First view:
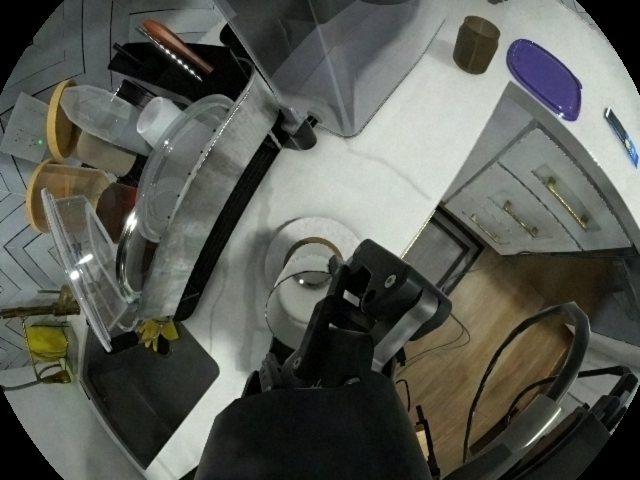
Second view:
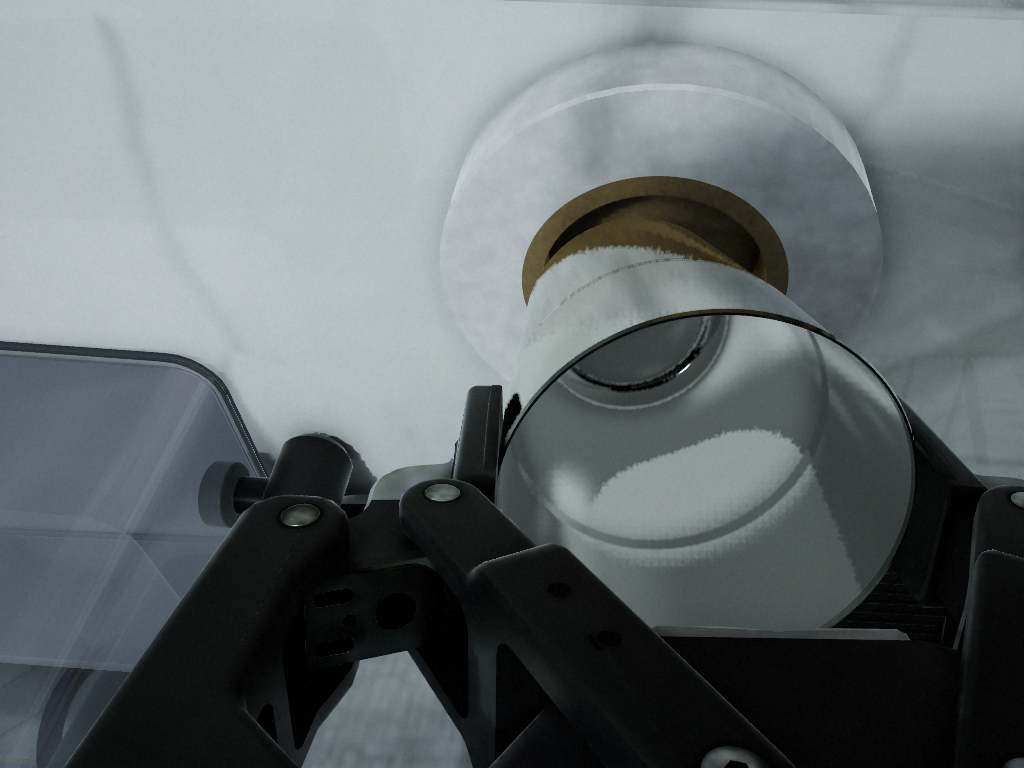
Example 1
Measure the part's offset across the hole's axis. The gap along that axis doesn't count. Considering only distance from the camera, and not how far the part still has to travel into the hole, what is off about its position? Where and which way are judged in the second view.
It is too close to the camera

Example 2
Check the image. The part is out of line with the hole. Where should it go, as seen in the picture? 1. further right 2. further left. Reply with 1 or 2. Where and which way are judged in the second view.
1

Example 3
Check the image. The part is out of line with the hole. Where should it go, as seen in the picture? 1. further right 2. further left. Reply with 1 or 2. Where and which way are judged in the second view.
1

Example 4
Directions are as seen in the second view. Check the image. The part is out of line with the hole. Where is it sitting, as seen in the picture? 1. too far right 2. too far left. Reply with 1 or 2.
2

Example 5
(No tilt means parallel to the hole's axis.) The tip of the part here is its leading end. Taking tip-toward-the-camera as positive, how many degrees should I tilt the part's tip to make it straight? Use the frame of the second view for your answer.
23 degrees

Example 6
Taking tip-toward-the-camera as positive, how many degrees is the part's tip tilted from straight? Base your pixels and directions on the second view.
-23 degrees

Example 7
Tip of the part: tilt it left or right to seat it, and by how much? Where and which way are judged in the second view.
Right by 8°

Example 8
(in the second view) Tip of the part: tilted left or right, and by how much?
Left by 8°

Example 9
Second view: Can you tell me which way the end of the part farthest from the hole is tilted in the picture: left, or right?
Right
